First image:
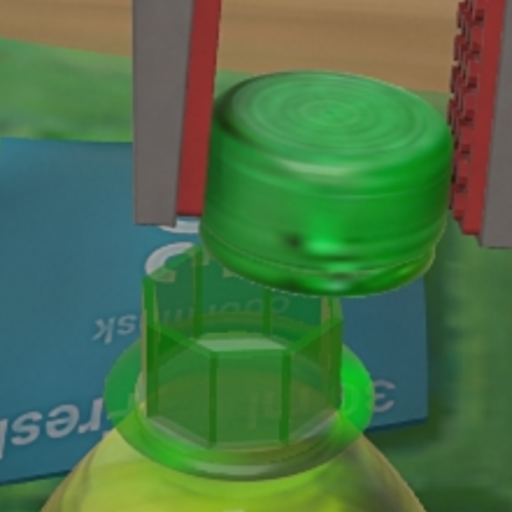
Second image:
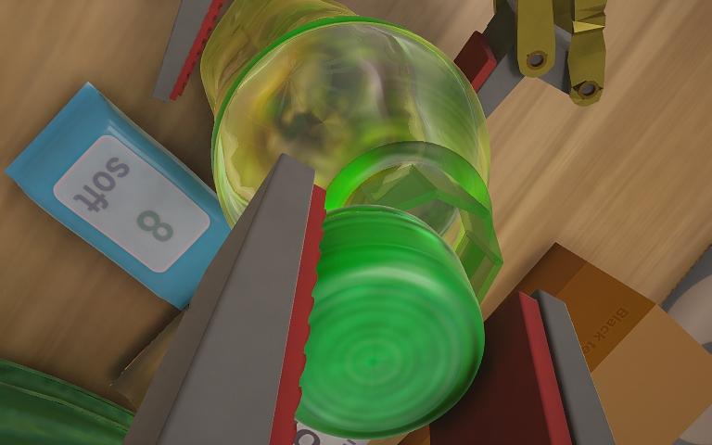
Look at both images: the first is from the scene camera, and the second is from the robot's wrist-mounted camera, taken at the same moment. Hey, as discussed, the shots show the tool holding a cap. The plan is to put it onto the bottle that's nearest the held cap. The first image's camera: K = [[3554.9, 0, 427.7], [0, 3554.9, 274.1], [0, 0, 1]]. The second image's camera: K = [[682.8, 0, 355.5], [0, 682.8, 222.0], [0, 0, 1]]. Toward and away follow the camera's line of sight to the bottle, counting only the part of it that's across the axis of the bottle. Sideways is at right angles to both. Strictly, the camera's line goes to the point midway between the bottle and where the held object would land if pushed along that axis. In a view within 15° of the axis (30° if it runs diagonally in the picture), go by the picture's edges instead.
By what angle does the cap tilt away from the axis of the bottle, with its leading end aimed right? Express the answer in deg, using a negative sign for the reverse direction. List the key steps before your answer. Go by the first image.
Leading end at [316, 244]
10 mm back along its center line: [324, 168]
If it were straight, that would be at [319, 174]
The difference has a component of 5.1 px right
At about 8.55 px/mm, that's 5.1 / 8.55 = 0.6 mm
Its back end leans asin(0.6 / 10) = 3° that way, so its leading end points left
Answer: -3
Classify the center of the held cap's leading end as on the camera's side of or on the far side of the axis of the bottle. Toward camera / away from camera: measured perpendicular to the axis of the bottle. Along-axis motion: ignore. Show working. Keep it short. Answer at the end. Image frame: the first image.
The first image: leading end at [316, 244], bottle at [242, 298]
The second image: leading end at [362, 289], bottle at [429, 265]
Let g be the gap along the axis, d the offset away from the first image's camera, and s the offset to the right in the first image
s ≈ 8.5 mm
In the first image it looks 6.7 mm out along the axis: 0.81 g + 0.59 d - 0.01 s = 6.7
In the second image it looks -10.1 mm across the axis (right is positive): -0.93 d - 0.38 s = -10.1
Solving: g = 3.0 mm, d = 7.4 mm
Answer: Far side
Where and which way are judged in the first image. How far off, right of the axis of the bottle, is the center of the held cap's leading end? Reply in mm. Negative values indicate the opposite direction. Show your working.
Leading end at [316, 244], bottle at [242, 298]
Gap along the axis ≈ 3.0 mm
Pushed straight on, it lands at [315, 264]
Its miss has a component of 72.3 px right
Scale that way ≈ 8.48 px/mm
Offset = 72.3 / 8.48 = 8.5 mm
Answer: 8.5
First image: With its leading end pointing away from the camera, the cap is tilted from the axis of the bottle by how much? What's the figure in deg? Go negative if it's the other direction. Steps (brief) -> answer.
If it were straight, the cap would be seen about 55° from end-on
It's seen about 64° from end-on
Its back end leans 64 - 55 = 9° away from the camera, so its leading end points towards the camera
Answer: -9
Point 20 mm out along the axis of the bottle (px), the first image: [245, 156]
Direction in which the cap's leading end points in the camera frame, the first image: [-0.11, 0.89, 0.45]
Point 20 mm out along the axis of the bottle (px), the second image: [476, 329]
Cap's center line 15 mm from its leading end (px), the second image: [371, 351]
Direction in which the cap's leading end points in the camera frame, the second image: [-0.07, -0.44, 0.89]
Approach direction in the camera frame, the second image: [-0.20, -0.35, 0.91]
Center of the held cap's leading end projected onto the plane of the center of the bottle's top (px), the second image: [358, 281]
